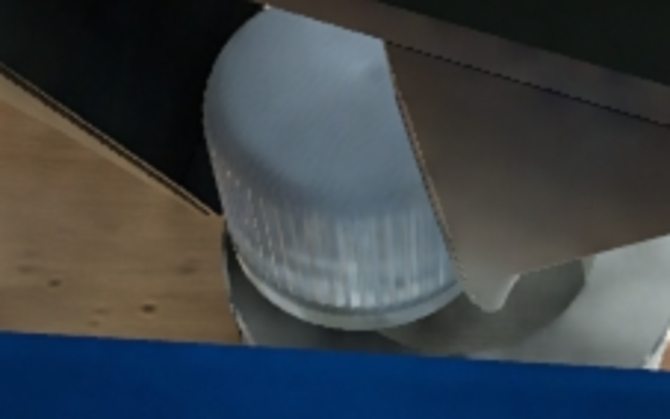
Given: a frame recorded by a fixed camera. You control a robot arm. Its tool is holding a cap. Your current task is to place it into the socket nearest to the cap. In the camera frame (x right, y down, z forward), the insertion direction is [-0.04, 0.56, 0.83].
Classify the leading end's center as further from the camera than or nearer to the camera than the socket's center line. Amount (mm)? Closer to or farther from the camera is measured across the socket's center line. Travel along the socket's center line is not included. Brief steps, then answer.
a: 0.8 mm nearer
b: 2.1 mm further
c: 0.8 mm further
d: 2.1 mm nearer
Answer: Leading end at (365, 212), socket at (457, 225)
Gap along the axis ≈ 0.7 mm
Pushed straight in, it lands at (366, 215)
Its miss has a component of 14.5 px further from the camera
Scale that way ≈ 7.03 px/mm
Offset = 14.5 / 7.03 = 2.1 mm
Answer: b
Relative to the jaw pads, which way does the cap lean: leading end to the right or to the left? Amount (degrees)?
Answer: 1° left
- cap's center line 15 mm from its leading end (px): (358, 135)
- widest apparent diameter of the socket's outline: 282 px
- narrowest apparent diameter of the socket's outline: 238 px
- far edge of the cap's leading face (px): (363, 108)
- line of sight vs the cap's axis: 34°
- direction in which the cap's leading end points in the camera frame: [-0.05, 0.57, 0.82]
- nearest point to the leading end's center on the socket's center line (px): (457, 222)
